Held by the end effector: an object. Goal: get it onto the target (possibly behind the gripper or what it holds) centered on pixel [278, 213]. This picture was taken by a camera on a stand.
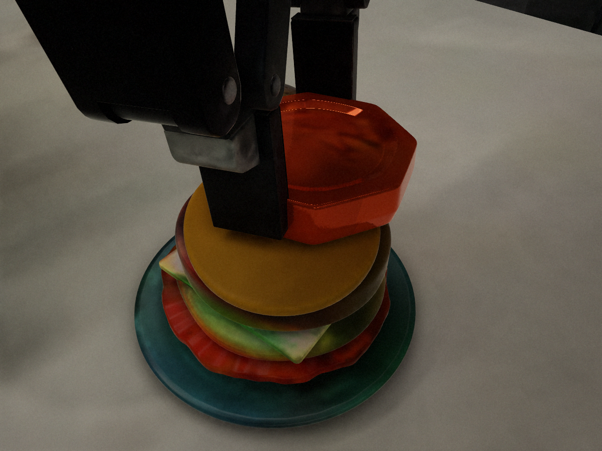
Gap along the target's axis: 0.6 mm
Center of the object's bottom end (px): (310, 177)
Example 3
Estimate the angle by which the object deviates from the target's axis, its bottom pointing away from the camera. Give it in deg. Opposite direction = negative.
0
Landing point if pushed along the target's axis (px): (310, 179)
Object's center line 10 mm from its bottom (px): (311, 152)
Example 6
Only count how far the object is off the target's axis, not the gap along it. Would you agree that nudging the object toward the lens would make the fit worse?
No
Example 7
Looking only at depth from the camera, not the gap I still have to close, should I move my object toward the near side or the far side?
Toward the near side.
